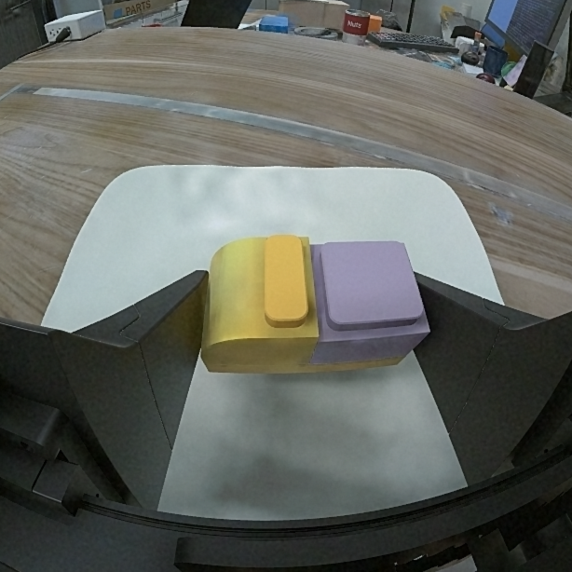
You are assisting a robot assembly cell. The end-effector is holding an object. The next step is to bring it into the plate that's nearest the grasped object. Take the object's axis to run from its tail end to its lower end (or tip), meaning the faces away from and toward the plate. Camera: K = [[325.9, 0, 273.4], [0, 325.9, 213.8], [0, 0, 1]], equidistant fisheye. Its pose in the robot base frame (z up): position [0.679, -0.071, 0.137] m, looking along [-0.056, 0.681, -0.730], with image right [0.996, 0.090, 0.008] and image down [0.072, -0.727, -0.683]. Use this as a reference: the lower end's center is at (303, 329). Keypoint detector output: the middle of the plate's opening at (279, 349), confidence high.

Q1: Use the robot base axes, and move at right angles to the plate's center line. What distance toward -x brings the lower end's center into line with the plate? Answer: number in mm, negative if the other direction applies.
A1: +8
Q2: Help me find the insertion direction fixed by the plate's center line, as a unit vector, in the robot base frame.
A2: [0.00, 0.00, -1.00]
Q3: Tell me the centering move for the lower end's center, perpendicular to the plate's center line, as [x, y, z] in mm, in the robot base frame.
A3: [-7.6, -4.0, 0.0]
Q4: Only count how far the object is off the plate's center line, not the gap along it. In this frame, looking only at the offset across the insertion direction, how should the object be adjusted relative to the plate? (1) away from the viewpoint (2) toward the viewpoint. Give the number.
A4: 2
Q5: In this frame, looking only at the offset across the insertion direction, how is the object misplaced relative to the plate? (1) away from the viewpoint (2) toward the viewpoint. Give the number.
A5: 1
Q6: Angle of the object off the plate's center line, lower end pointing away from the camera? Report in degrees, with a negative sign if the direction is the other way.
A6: -1
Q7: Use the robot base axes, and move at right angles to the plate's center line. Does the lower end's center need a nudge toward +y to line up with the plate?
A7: no
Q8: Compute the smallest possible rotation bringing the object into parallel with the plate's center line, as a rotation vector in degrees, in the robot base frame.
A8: [1, 0, 0]
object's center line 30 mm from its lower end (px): (313, 286)
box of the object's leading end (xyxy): [209, 288, 396, 372]
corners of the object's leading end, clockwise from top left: (215, 291), (380, 288), (396, 365), (209, 372)
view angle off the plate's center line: 19°
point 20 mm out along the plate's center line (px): (281, 329)
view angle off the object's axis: 24°
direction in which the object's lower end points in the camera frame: [-0.02, 0.69, 0.72]
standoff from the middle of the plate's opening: 11 mm
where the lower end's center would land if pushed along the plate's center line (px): (300, 341)
